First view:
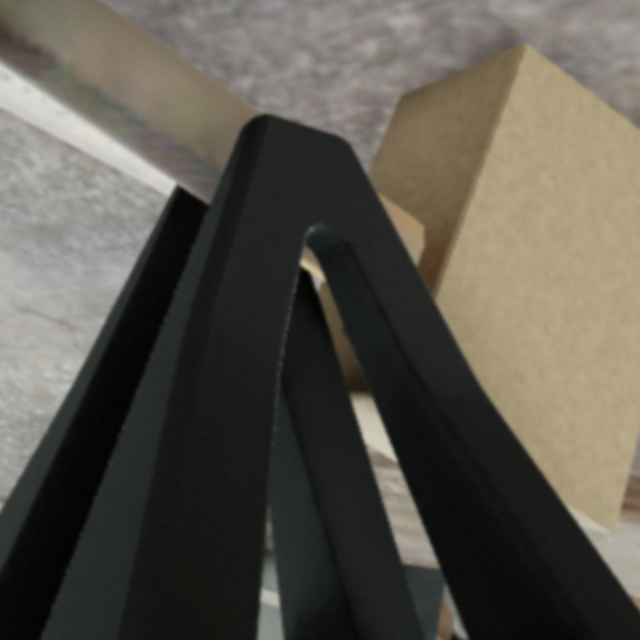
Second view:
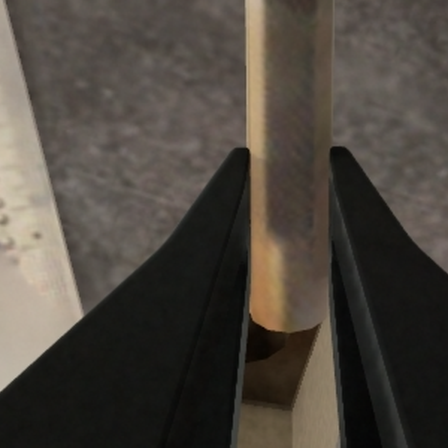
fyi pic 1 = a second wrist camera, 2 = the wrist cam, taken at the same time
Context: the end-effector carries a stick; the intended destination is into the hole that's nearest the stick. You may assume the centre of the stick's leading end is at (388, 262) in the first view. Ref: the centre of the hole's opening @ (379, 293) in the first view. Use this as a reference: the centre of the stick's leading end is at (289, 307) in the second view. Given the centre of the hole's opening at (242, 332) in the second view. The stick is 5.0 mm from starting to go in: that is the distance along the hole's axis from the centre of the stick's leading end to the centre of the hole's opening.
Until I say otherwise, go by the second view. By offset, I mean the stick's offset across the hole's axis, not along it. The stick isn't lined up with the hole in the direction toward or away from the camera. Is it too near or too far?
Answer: Too near

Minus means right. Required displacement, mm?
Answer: 8.1 mm
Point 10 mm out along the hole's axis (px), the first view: (324, 257)
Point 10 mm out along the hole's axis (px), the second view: (241, 279)
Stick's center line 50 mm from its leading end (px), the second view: (288, 20)
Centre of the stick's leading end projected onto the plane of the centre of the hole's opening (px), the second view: (289, 334)
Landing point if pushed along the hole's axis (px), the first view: (416, 281)
